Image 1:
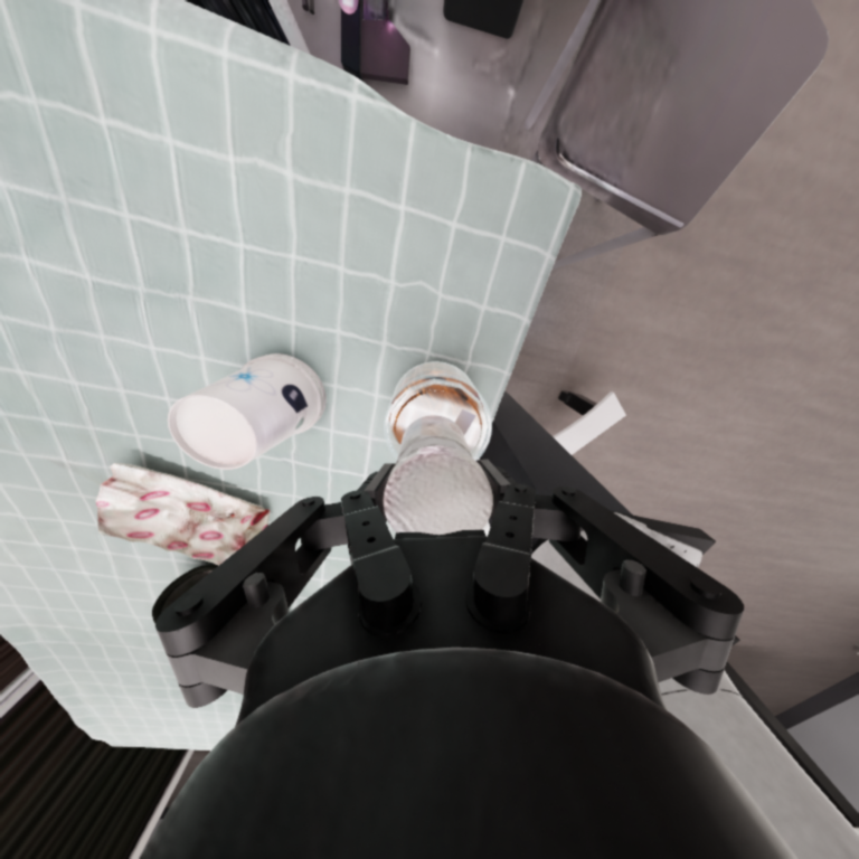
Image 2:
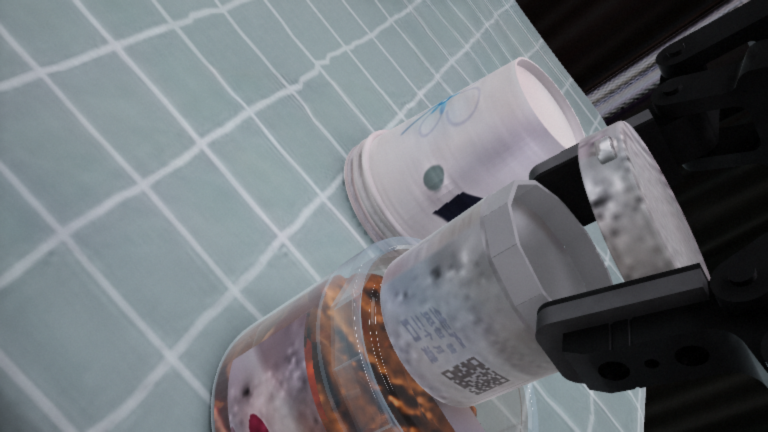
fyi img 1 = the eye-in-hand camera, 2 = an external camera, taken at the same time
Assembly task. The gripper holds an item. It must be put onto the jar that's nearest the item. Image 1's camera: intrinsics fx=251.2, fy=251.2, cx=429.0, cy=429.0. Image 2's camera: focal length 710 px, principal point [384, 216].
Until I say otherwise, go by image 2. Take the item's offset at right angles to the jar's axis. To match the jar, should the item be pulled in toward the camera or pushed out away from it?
Pulled in
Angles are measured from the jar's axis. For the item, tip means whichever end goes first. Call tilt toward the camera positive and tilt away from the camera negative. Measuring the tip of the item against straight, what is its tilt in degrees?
+5.8°
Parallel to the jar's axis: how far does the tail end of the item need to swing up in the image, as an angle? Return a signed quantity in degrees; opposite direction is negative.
5.9
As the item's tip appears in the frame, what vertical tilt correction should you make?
Tip tilted down
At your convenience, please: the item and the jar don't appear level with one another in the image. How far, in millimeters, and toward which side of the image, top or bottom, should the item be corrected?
Toward the top, 2.6 mm
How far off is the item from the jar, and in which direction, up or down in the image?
2.6 mm down
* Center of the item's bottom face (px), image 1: [437, 493]
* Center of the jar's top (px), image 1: [435, 479]
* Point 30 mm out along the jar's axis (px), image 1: [438, 517]
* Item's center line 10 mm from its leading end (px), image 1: [438, 504]
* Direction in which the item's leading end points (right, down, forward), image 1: [0.00, -0.29, 0.96]
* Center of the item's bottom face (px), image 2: [629, 238]
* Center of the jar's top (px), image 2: [567, 259]
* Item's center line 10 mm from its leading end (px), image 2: [668, 222]
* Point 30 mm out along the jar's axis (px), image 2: [673, 201]
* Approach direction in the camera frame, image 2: [-0.70, 0.48, 0.53]
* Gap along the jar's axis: 16.1 mm
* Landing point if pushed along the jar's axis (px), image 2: [574, 266]
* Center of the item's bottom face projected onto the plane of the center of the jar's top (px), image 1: [436, 475]
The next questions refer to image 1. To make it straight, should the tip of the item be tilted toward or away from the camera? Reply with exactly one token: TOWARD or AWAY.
TOWARD
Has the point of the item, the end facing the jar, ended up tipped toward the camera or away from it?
Away from it
